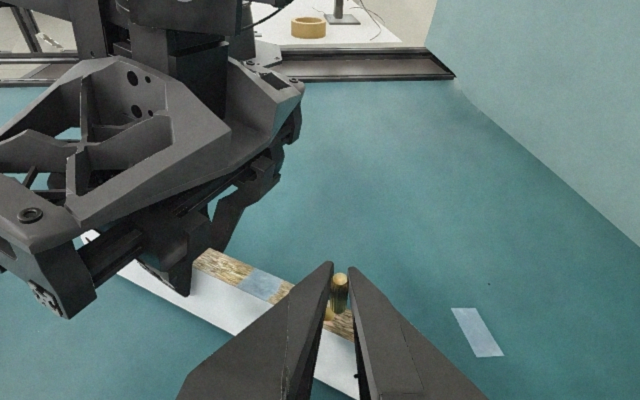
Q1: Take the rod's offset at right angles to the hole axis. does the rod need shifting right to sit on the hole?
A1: no
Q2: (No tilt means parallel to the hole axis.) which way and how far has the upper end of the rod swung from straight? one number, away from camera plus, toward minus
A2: -6°
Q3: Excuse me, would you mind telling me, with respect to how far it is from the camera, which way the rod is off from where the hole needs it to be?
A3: Too near the camera
